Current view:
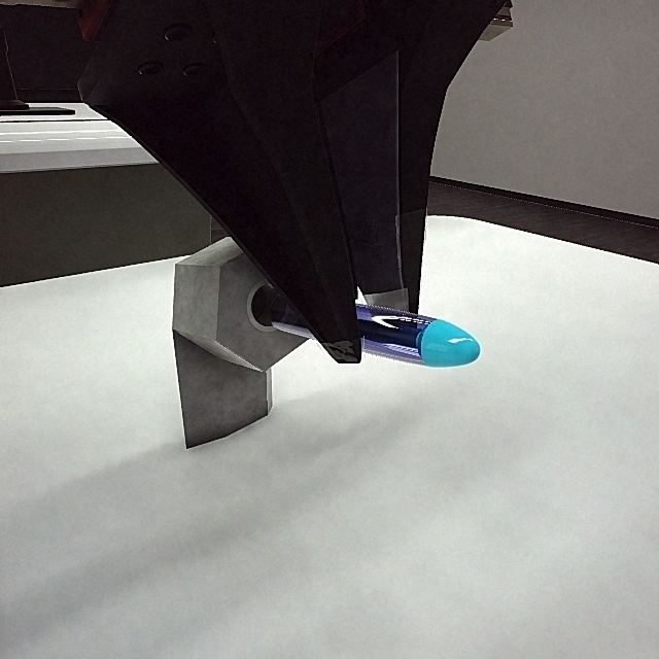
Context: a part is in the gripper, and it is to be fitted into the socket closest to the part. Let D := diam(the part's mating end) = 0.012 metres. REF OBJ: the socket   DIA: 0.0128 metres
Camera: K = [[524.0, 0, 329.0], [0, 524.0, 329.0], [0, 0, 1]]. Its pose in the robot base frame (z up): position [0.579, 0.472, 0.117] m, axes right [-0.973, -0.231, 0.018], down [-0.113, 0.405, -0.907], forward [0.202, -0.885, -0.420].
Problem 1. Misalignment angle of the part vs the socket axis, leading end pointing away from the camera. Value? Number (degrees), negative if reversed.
1

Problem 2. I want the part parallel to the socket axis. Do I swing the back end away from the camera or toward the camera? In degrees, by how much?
Away, 1°

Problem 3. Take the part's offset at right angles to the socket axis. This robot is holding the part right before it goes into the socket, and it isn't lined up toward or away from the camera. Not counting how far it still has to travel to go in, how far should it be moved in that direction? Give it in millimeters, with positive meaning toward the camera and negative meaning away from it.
+3.7 mm

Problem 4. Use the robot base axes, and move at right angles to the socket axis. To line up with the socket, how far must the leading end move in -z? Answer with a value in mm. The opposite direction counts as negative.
-2.3

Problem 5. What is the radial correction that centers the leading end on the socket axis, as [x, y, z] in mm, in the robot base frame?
[2.1, 2.2, 2.3]

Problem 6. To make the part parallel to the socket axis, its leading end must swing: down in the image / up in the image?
Down

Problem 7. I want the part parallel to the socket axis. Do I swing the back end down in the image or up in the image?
Up

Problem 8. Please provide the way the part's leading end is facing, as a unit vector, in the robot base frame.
[0.80, -0.57, -0.19]

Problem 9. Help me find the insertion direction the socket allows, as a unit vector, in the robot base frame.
[0.81, -0.54, -0.21]

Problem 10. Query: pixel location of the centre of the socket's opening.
(269, 305)

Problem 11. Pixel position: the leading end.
(285, 311)

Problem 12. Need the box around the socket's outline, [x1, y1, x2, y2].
[251, 284, 286, 326]

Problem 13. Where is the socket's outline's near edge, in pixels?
(251, 302)

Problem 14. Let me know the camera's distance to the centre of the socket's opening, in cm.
15.7 cm

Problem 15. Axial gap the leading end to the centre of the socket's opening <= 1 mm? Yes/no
No

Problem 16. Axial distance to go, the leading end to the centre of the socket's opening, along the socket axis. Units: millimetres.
3.3 mm

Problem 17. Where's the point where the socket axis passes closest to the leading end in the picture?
(276, 306)

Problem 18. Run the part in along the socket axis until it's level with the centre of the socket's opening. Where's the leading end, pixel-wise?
(278, 310)

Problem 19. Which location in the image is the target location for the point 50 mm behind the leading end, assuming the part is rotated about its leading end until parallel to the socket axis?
(418, 332)

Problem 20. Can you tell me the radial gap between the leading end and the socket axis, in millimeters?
3.9 mm
